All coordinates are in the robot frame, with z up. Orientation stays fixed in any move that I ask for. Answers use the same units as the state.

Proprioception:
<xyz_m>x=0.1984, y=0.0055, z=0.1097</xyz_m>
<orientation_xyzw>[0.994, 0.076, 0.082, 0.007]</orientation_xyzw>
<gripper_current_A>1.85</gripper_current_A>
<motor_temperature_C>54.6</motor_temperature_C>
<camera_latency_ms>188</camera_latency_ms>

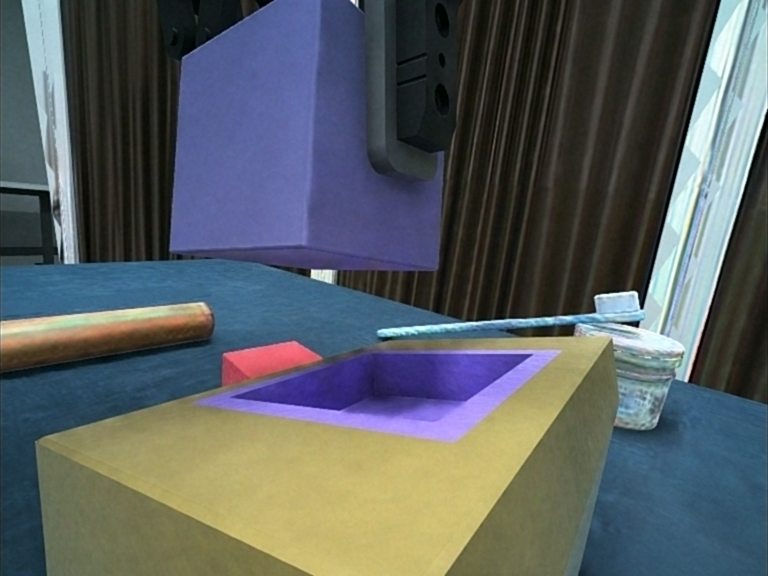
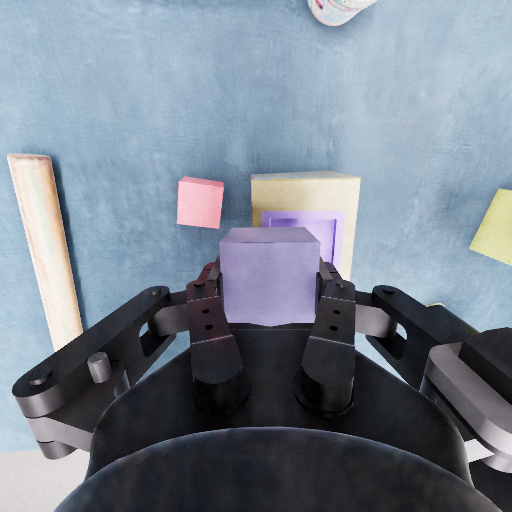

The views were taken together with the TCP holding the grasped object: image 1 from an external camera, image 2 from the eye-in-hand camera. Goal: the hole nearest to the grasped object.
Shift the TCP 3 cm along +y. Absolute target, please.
x=0.1984, y=0.0355, z=0.1097
